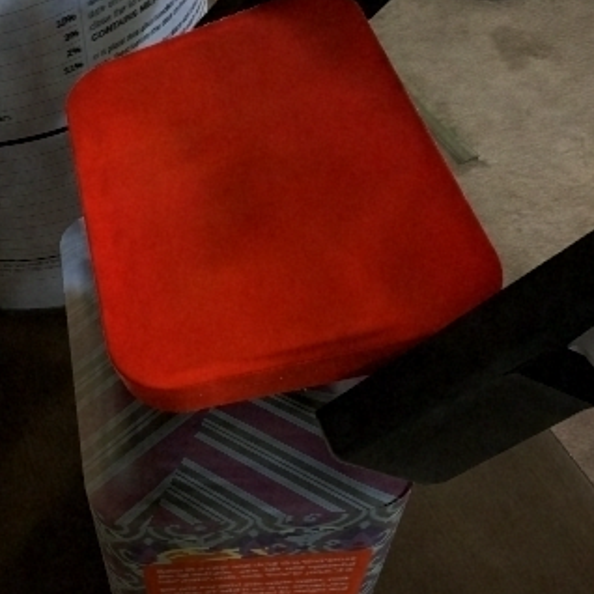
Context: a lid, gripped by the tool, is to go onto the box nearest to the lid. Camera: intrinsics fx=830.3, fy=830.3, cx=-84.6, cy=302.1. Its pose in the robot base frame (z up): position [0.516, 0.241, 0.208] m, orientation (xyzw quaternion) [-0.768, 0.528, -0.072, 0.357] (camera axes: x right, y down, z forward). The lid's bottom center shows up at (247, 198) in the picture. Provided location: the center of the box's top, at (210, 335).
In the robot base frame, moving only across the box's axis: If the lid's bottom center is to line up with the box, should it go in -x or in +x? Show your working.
Move right ≈ -5.0 mm, along [0.22, -0.97, 0.00]
Move away from the camera ≈ -7.6 mm, along [0.97, 0.22, 0.00]
x: -5.0 × 0.22 + -7.6 × 0.97 = -8.5 mm
Final answer: -x
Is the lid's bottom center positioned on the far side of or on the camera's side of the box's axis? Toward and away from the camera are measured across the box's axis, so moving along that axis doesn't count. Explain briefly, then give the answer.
Bottom at (247, 198), box at (210, 335)
Gap along the axis ≈ 22.7 mm
Pushed straight on, it lands at (243, 298)
Its miss has a component of 37.4 px away from the camera
Scale that way ≈ 4.91 px/mm
Offset = 37.4 / 4.91 = 7.6 mm
Final answer: far side
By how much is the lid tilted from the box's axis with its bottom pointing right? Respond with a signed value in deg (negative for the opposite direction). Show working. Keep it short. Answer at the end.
Bottom at (247, 198)
10 mm back along its center line: (237, 151)
If it were straight, that would be at (249, 145)
The difference has a component of 12.5 px left
At about 8.04 px/mm, that's 12.5 / 8.04 = 1.6 mm
Its back end leans asin(1.6 / 10) = 9° that way, so its bottom points right
Final answer: 9
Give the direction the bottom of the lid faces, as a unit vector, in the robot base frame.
[0.13, -0.13, -0.98]
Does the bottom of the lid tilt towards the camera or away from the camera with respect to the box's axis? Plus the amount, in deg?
6 degrees away
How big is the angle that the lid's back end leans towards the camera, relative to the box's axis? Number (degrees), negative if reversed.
6
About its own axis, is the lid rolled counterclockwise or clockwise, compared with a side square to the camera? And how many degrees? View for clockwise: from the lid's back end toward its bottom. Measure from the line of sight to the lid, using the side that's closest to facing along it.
4 degrees counterclockwise
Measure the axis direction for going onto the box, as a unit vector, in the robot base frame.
[0.00, 0.00, -1.00]
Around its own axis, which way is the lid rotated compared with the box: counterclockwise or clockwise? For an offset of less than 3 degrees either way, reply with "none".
none
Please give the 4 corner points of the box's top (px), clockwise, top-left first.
(52, 222), (299, 176), (440, 500), (96, 536)
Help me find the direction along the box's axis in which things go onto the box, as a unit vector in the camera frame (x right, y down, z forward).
[0.27, 0.62, 0.74]
